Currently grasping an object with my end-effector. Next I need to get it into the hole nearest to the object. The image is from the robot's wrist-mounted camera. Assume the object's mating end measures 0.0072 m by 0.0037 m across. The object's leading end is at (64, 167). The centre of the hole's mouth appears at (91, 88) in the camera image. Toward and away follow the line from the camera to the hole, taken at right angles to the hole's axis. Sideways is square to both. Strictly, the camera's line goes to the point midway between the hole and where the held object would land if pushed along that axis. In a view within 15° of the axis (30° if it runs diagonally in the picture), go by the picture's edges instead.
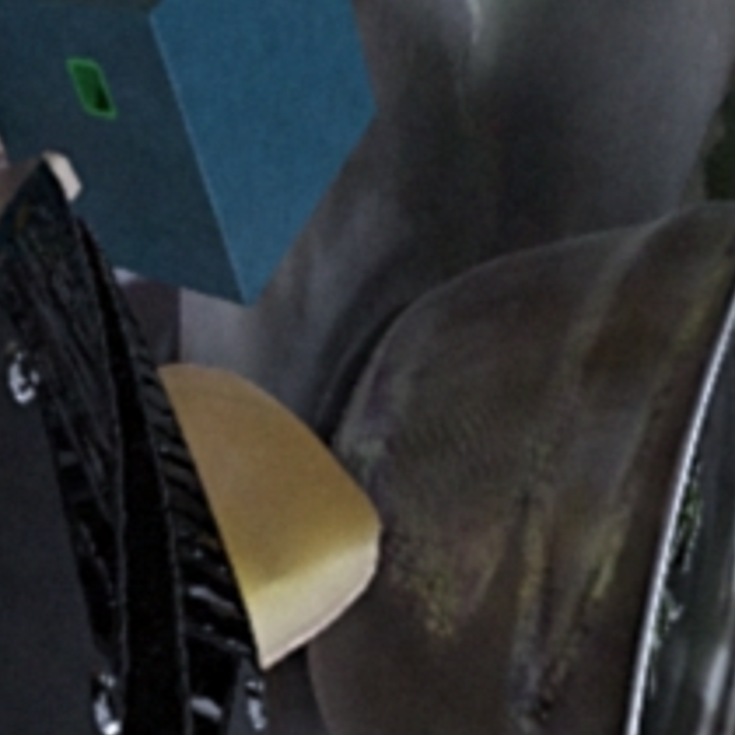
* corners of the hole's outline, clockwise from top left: (69, 62), (96, 67), (113, 113), (87, 108)
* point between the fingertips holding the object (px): (30, 199)
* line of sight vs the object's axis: 67.2°
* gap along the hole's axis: 11 mm
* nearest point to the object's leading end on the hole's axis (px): (46, 141)
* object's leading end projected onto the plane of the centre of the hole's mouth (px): (108, 113)
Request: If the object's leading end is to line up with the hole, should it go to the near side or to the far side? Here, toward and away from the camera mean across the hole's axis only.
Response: near side
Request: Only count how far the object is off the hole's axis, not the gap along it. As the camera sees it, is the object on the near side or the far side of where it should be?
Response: the far side
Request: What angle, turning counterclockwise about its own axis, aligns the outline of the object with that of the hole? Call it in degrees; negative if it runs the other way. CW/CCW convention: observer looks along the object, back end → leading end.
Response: -0.3
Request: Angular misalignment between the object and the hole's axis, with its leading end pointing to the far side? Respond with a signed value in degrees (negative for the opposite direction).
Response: -8.3
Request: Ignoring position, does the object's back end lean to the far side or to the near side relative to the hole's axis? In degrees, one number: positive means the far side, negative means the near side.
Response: +8.3
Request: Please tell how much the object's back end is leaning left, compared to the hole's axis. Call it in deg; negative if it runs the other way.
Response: +0.2
